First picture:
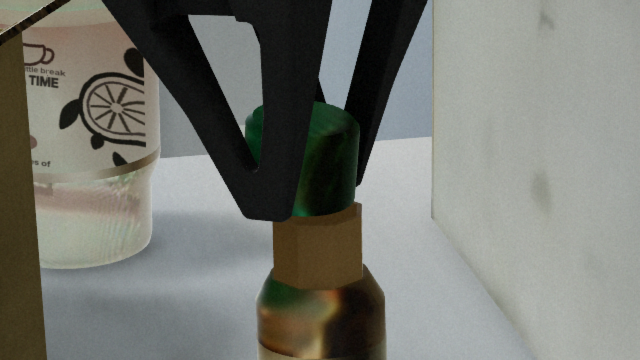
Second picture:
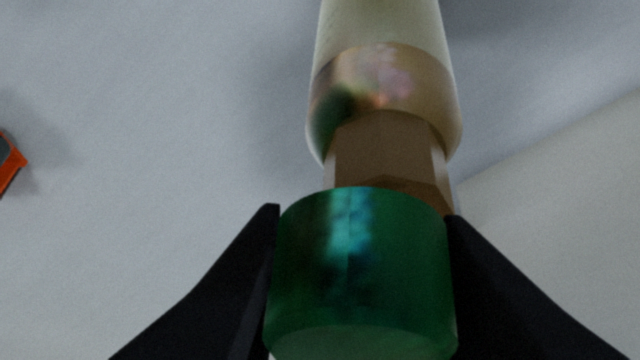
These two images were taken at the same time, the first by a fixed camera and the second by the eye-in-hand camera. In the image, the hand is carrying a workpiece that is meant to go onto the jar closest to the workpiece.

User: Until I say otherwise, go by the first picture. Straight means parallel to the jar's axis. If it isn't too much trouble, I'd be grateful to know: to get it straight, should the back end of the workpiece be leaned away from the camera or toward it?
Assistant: Away
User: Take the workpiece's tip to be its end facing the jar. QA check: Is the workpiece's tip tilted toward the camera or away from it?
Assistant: The tip is tilted 4° away from the camera.
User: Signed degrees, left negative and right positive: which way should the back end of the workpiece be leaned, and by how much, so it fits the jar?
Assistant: -6°
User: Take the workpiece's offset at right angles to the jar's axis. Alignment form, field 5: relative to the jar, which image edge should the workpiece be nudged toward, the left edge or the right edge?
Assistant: Right edge
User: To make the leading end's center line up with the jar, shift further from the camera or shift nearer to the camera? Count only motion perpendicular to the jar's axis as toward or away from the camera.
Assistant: further
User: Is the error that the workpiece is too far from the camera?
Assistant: No
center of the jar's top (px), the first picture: (317, 209)
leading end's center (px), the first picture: (298, 193)
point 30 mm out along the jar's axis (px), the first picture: (314, 107)
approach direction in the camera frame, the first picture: [0.03, 0.95, 0.32]
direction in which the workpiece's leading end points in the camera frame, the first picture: [-0.08, 0.92, 0.39]
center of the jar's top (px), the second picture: (387, 221)
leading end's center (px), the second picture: (361, 236)
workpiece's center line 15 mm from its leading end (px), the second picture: (361, 311)
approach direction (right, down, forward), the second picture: [0.04, -0.71, 0.71]
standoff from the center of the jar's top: 6.1 mm
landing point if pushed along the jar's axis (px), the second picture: (360, 212)
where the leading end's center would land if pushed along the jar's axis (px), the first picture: (298, 214)
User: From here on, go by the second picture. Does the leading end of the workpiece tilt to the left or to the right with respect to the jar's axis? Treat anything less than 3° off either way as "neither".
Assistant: neither
